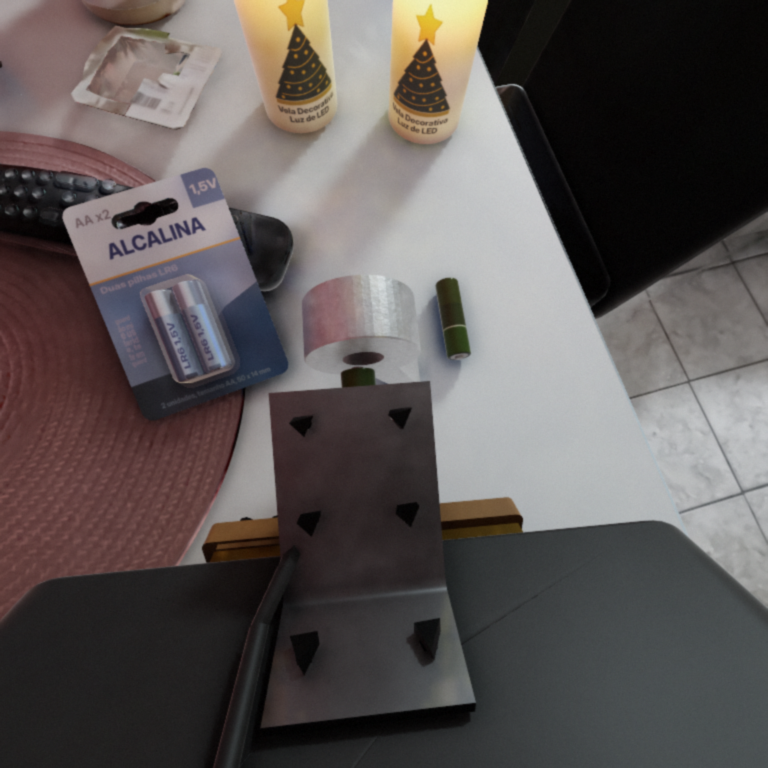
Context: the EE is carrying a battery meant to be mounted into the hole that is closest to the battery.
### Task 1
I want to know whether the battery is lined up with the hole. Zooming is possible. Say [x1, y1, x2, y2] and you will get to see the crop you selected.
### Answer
[320, 290, 420, 390]
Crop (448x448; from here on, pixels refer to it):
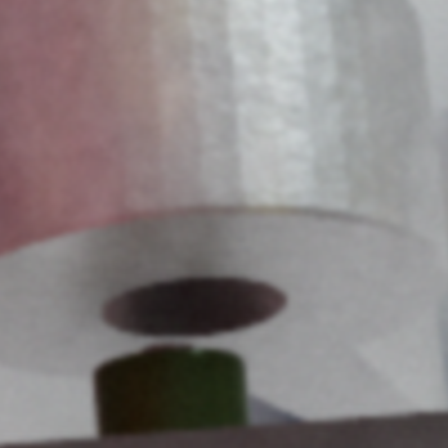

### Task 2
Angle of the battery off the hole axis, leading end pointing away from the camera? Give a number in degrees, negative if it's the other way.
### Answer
-6

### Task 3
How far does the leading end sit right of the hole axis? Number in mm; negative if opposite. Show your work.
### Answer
Leading end at (167, 347), hole at (193, 308)
Gap along the axis ≈ 3.5 mm
Pushed straight in, it lands at (164, 311)
Its miss has a component of 29.4 px left
Scale that way ≈ 10.74 px/mm
Offset = 29.4 / 10.74 = 2.7 mm
Answer: -2.7

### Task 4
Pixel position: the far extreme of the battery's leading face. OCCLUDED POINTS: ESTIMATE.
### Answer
(169, 360)

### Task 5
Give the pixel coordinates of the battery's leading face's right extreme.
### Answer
(238, 341)

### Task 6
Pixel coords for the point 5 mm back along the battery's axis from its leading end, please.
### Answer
(171, 400)

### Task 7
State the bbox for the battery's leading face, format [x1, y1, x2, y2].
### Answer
[96, 332, 238, 362]

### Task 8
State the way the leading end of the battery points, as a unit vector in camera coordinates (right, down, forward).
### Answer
[-0.09, -0.98, 0.15]

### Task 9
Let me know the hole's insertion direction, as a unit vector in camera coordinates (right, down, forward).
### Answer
[-0.09, -0.97, 0.24]
